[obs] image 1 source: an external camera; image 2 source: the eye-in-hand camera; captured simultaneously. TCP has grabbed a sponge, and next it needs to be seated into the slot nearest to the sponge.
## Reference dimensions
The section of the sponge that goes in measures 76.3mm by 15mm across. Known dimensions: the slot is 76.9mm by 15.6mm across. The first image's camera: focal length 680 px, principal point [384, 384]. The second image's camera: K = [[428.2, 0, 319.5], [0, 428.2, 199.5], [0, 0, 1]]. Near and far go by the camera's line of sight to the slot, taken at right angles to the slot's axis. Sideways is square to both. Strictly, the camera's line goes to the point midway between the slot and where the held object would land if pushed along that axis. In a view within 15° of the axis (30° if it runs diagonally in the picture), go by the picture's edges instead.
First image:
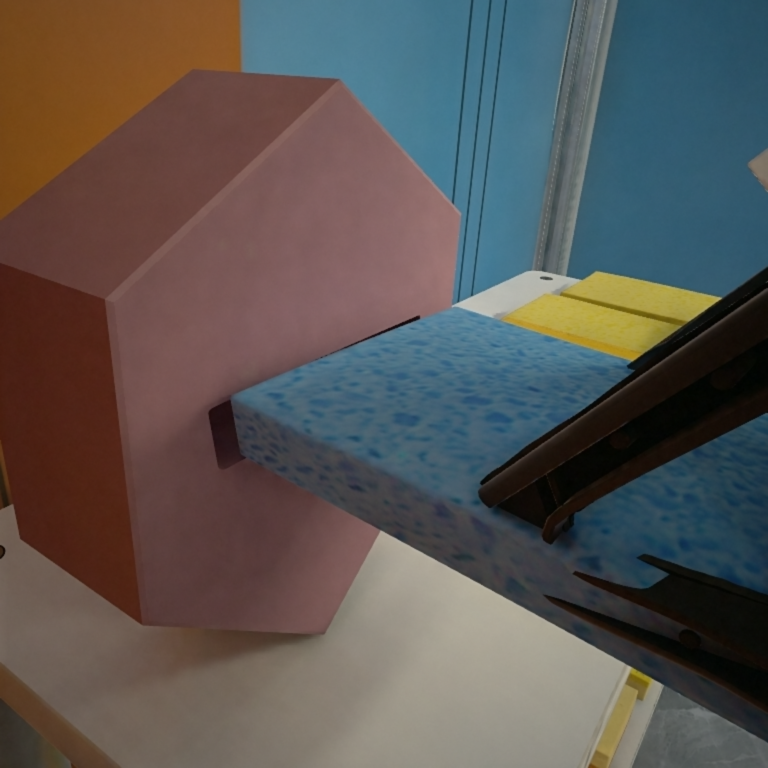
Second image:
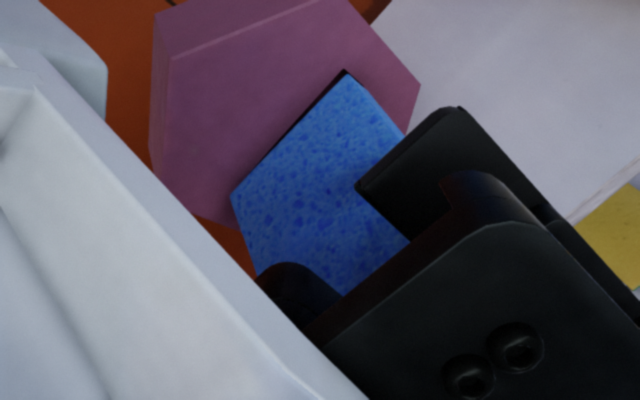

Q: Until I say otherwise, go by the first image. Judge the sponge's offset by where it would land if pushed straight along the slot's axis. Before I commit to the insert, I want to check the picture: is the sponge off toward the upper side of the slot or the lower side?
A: It's off toward the upper side in the picture.
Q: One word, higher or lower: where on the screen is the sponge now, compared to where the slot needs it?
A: higher
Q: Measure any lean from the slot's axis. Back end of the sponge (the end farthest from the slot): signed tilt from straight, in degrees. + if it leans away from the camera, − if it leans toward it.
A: -2°
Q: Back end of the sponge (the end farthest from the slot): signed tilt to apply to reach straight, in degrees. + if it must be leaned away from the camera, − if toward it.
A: 2°
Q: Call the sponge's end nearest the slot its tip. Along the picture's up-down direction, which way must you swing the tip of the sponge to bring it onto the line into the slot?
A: Downward
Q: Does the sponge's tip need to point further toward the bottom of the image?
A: Yes
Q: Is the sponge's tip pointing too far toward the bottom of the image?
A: No
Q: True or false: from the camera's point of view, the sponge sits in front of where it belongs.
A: True
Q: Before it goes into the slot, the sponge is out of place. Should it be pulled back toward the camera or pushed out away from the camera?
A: Pushed out
